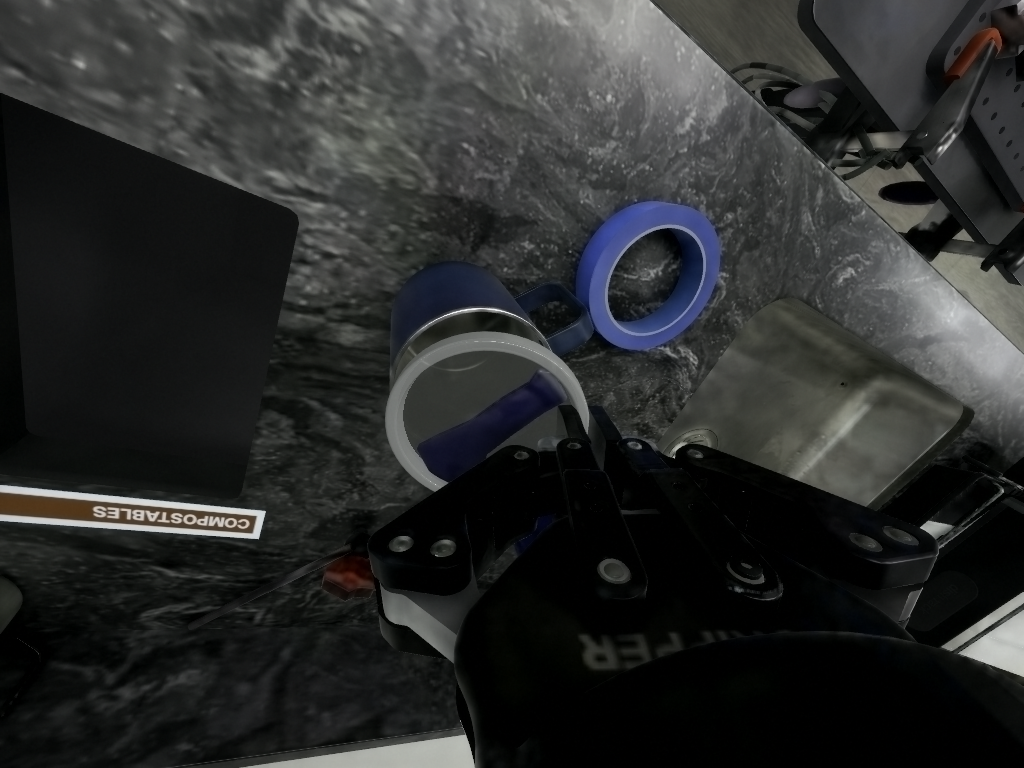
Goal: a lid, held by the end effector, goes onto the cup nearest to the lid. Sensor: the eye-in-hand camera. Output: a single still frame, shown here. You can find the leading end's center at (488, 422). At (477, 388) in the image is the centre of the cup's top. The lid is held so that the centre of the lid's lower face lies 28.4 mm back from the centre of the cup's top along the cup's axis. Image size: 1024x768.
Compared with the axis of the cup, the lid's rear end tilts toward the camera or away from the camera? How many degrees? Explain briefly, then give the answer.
Leading end at (488, 422)
10 mm back along its center line: (487, 435)
If it were straight, that would be at (493, 435)
The difference has a component of 1.4 px toward the camera
At about 1.75 px/mm, that's 1.4 / 1.75 = 0.8 mm
Its rear end leans asin(0.8 / 10) = 5° that way, so its leading end points away from the camera
So: toward, 5 deg
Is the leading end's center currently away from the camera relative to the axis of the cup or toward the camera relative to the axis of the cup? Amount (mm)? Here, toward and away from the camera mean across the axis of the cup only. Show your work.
Leading end at (488, 422), cup at (477, 388)
Gap along the axis ≈ 28.4 mm
Pushed straight on, it lands at (477, 390)
Its miss has a component of 1.9 px away from the camera
Scale that way ≈ 1.61 px/mm
Offset = 1.9 / 1.61 = 1.2 mm
So: away, 1.2 mm
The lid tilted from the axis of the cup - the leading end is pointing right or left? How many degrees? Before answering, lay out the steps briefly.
Leading end at (488, 422)
10 mm back along its center line: (487, 435)
If it were straight, that would be at (493, 435)
The difference has a component of 5.2 px left
At about 2.29 px/mm, that's 5.2 / 2.29 = 2.3 mm
Its rear end leans asin(2.3 / 10) = 13° that way, so its leading end points right
So: right, 13 deg
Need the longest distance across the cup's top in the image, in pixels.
170 px
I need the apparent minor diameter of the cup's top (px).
142 px
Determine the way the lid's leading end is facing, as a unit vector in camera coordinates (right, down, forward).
[-0.01, -0.50, 0.87]
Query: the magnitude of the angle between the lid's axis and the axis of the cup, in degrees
14 deg
